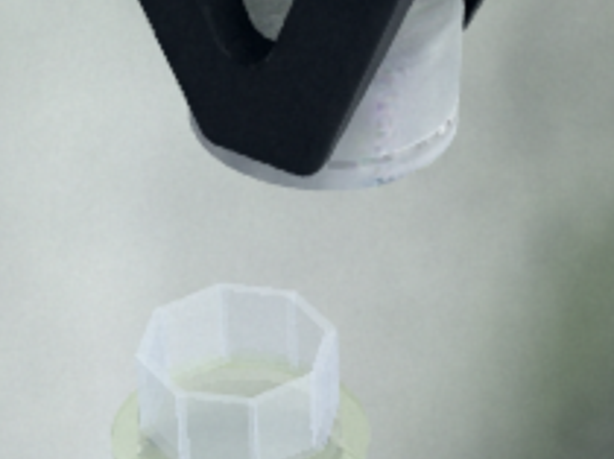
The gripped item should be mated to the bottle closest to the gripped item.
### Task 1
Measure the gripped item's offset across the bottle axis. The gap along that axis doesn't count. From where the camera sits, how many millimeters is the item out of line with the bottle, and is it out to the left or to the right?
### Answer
11 mm, to the right
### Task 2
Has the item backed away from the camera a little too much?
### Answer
No
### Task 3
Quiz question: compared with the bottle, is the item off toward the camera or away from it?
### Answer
Toward it
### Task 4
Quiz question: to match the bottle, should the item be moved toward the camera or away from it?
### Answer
Away from it
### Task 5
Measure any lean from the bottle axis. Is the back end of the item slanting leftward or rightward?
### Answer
It slants rightward.
